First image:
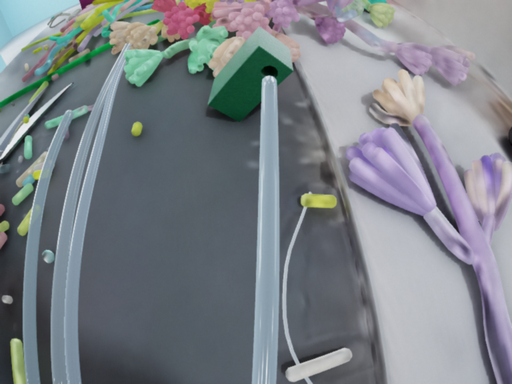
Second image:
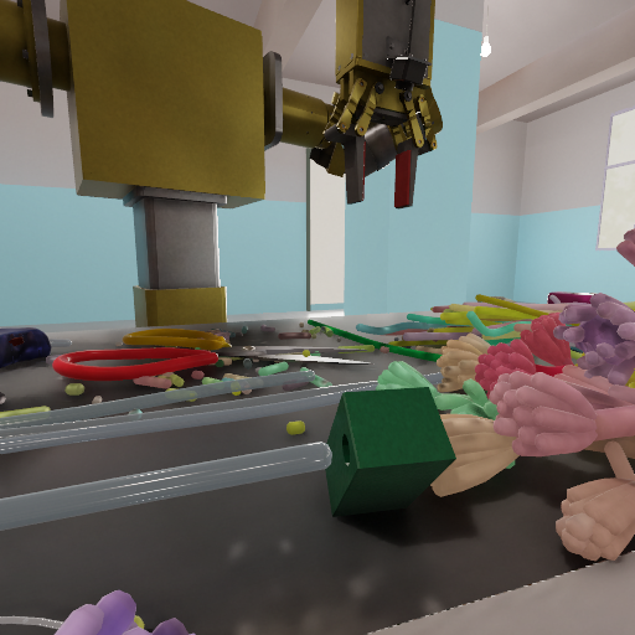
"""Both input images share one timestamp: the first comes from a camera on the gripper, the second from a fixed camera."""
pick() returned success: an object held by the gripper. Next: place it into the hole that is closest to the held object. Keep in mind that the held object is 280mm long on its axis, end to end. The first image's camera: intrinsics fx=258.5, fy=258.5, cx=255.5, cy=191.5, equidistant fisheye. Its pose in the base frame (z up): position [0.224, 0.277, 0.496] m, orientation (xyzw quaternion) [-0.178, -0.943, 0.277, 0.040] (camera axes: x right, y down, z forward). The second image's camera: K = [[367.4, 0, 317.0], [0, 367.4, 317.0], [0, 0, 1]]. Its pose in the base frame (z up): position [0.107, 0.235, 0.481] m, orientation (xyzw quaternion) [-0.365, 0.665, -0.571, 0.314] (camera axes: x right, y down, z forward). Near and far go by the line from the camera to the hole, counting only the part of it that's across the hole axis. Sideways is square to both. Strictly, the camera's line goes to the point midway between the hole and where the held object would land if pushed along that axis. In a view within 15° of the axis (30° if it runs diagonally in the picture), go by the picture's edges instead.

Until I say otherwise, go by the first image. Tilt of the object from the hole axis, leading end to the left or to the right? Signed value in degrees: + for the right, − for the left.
1.0
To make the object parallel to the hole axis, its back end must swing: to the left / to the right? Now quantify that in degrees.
1.0° right
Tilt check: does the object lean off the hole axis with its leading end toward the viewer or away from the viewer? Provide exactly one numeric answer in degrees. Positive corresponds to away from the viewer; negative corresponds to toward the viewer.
-5.9
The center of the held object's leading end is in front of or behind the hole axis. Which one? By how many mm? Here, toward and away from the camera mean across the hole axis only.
0.8 mm behind
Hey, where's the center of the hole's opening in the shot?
(269, 72)
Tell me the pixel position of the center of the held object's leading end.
(269, 78)
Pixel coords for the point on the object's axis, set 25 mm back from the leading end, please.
(269, 117)
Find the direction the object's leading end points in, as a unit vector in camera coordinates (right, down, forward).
[0.03, -0.89, 0.45]
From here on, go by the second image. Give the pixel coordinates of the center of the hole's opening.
(345, 449)
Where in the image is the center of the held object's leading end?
(332, 453)
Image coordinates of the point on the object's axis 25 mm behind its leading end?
(237, 470)
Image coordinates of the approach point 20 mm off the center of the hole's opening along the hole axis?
(271, 456)
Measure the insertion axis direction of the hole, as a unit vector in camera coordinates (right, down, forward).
[0.98, -0.03, 0.18]
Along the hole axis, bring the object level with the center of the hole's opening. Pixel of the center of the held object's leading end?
(345, 452)
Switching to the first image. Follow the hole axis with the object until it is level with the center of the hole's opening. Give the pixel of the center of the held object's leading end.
(269, 74)
